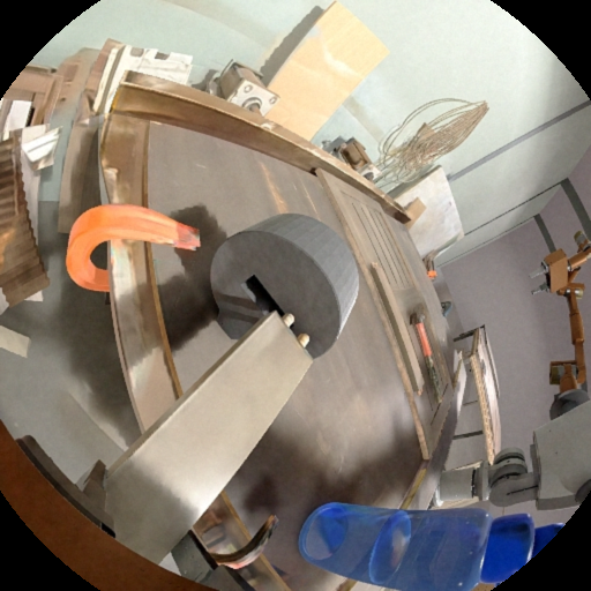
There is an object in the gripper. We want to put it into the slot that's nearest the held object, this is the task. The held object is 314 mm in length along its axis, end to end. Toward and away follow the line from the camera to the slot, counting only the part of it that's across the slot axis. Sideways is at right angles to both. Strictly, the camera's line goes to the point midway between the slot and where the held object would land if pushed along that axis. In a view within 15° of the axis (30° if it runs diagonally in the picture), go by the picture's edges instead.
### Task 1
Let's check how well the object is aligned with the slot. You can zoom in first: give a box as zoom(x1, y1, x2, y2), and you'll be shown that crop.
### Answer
zoom(110, 230, 420, 540)
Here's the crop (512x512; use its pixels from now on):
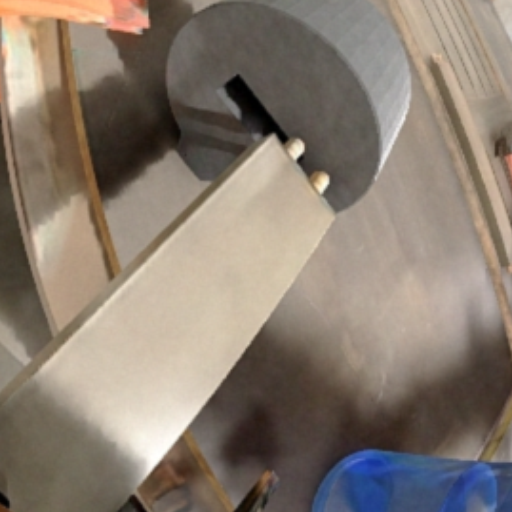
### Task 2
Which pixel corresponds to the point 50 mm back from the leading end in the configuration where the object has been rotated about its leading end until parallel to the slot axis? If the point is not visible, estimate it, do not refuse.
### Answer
[252, 237]
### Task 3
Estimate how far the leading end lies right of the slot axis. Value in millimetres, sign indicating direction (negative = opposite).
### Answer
29.0
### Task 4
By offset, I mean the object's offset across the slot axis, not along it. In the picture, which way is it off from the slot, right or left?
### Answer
right
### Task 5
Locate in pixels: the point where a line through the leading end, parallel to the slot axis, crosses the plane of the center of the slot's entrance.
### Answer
[312, 157]
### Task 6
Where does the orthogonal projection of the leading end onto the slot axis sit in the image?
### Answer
[256, 127]
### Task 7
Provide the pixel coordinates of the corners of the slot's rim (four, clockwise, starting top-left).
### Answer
[215, 91], [238, 73], [304, 158], [278, 170]
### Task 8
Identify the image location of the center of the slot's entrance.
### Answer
[259, 124]
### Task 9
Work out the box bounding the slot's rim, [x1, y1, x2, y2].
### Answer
[215, 73, 304, 170]
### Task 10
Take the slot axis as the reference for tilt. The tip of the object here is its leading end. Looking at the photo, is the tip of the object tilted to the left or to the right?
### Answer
To the right.
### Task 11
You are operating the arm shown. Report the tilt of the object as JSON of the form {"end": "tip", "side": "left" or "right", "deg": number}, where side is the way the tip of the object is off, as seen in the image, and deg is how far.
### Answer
{"end": "tip", "side": "right", "deg": 2}
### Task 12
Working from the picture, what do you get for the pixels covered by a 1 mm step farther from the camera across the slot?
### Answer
1.4
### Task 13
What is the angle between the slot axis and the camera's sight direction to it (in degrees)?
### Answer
48°
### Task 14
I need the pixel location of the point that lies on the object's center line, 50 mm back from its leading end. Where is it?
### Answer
[249, 234]
